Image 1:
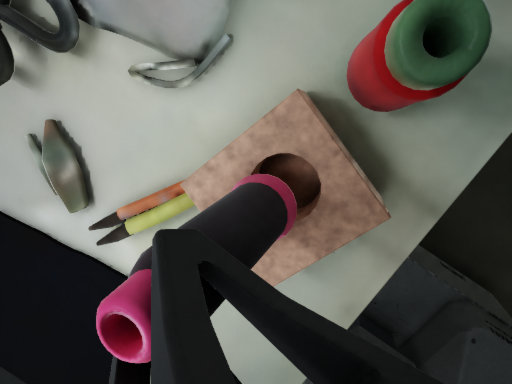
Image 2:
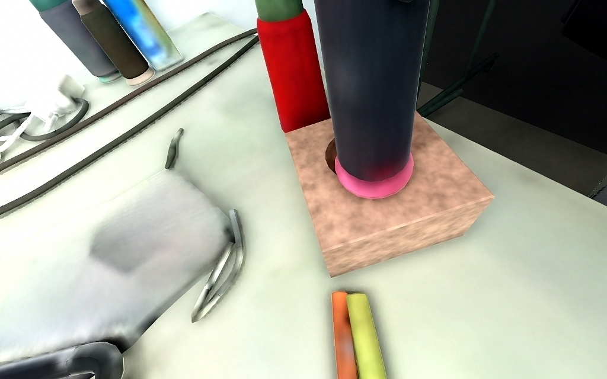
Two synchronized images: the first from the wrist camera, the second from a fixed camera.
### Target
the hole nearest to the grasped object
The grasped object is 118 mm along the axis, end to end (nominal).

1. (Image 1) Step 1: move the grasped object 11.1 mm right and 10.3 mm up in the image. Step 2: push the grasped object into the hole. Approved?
No. Tilt the grasped object's back end 6° right, pivoting on its leading end. Then make that move, and push it straight in.
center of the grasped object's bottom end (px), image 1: [262, 207]
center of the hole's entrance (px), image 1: [283, 189]
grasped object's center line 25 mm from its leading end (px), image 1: [247, 221]
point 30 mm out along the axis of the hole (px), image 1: [274, 204]
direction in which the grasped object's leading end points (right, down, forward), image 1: [0.33, -0.24, 0.91]
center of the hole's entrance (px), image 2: [359, 152]
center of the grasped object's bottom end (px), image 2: [372, 166]
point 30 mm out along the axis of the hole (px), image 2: [359, 111]
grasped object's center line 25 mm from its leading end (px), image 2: [373, 135]
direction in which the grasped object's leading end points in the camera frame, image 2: [0.23, 0.47, 0.85]
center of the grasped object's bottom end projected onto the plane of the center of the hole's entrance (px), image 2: [372, 170]
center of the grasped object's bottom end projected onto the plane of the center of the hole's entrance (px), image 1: [264, 205]
